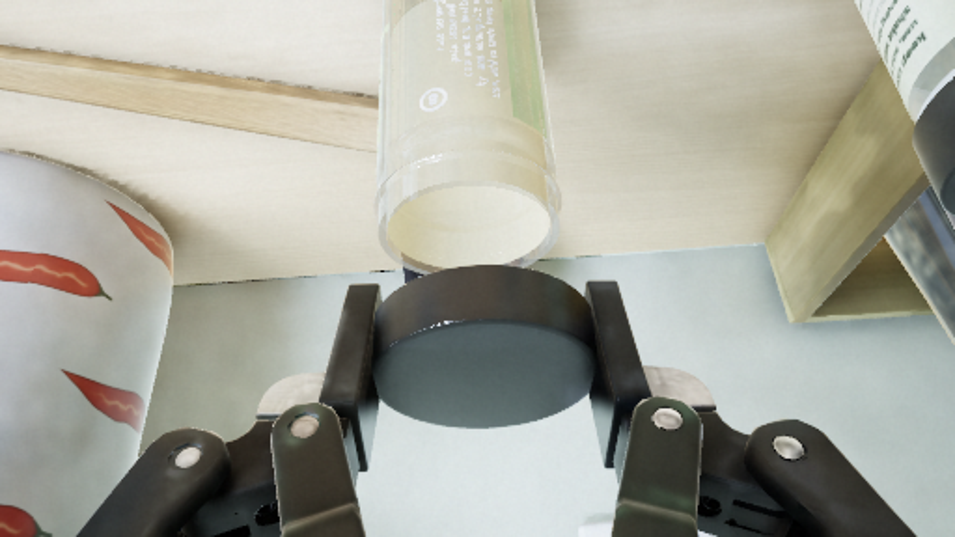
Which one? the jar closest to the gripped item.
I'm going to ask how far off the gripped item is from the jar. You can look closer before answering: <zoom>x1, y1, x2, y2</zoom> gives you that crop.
<zoom>240, 100, 580, 440</zoom>
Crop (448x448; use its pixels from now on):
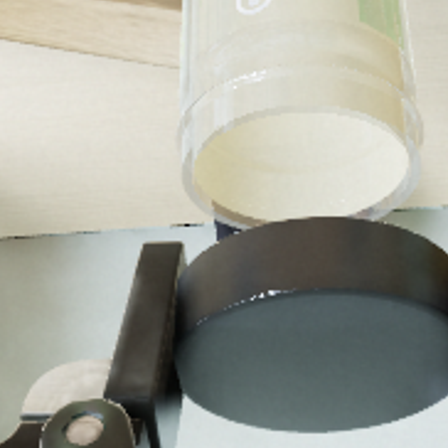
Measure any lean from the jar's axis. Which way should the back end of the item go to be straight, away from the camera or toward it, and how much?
Away from the camera, 8 degrees.
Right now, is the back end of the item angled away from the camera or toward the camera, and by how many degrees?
Toward the camera, 8 degrees
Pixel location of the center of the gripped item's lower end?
[319, 304]
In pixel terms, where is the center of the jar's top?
[301, 178]
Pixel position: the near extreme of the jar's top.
[297, 104]
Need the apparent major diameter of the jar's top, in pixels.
242
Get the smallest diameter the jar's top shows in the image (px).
130
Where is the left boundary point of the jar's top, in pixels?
[180, 184]
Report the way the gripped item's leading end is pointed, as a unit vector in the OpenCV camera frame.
[-0.03, -0.79, 0.61]
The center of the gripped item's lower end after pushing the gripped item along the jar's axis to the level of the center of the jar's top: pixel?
[312, 176]
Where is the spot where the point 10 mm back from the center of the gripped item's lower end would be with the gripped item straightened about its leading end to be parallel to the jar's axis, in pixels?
[322, 359]
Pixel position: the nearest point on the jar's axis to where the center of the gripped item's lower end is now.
[308, 306]
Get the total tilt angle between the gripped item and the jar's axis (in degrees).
8
